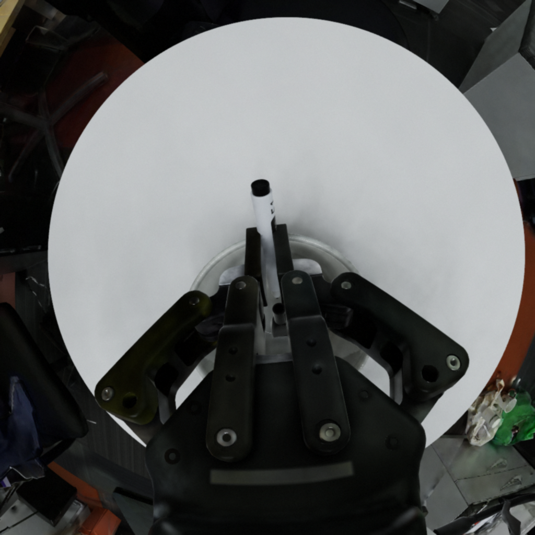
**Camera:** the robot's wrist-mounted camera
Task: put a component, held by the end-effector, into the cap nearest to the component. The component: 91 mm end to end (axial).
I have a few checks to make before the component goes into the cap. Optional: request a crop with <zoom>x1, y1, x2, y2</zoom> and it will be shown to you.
<zoom>230, 260, 330, 360</zoom>
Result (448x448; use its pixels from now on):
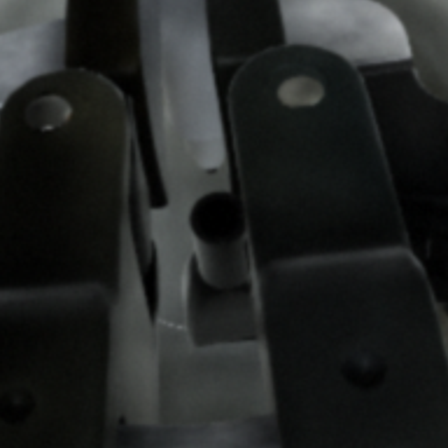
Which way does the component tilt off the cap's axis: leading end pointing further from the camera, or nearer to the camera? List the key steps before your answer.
If it were straight, the component would be seen about 30° from end-on
It's seen about 33° from end-on
Its back end leans 33 - 30 = 3° further from the camera, so its leading end points nearer to the camera
=> nearer
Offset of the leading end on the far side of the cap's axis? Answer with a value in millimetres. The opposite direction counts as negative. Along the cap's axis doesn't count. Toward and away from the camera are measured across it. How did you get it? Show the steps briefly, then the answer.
Leading end at [212, 172], cap at [219, 217]
Gap along the axis ≈ 18.0 mm
Pushed straight in, it lands at [220, 226]
Its miss has a component of 9.1 px nearer to the camera
Scale that way ≈ 5.3 px/mm
Offset = 9.1 / 5.3 = 1.7 mm
=> -1.7
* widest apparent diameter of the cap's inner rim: 44 px
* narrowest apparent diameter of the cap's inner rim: 39 px
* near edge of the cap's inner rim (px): [222, 236]
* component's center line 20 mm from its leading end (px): [200, 95]
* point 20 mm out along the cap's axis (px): [210, 156]
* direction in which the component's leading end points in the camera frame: [0.11, 0.64, 0.76]
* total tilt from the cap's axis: 3 degrees
